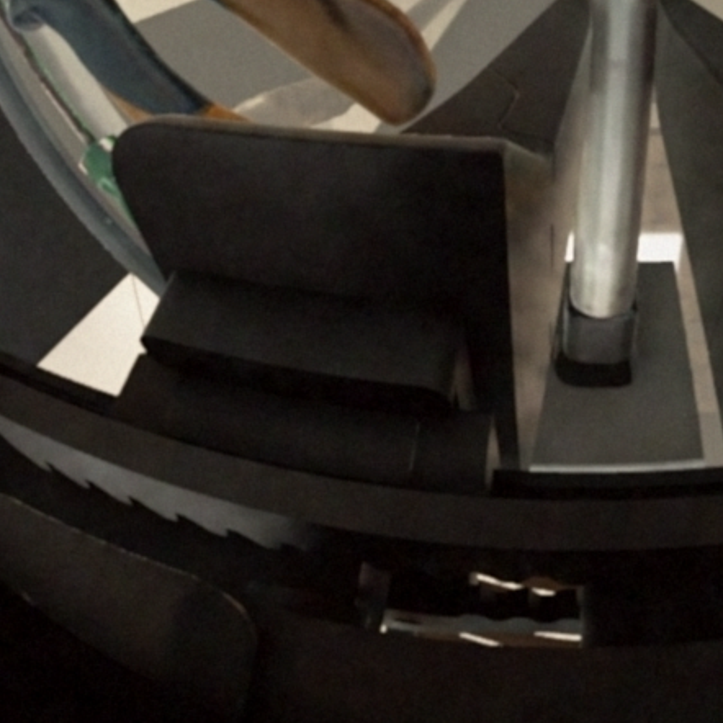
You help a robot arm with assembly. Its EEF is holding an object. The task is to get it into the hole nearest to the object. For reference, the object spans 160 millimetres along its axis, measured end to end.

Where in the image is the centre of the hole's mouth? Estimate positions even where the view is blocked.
(596, 355)

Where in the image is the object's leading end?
(598, 343)

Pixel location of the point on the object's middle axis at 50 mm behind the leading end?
(612, 146)

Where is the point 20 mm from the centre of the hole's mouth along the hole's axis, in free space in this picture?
(605, 302)

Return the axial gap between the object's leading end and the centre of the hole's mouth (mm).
2 mm

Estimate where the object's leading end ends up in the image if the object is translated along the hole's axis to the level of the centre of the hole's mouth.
(597, 347)

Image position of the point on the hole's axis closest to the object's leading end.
(596, 351)

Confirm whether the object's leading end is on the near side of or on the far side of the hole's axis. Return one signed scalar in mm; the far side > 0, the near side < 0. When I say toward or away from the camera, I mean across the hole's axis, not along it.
2

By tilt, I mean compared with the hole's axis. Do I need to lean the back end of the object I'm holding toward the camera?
Yes.
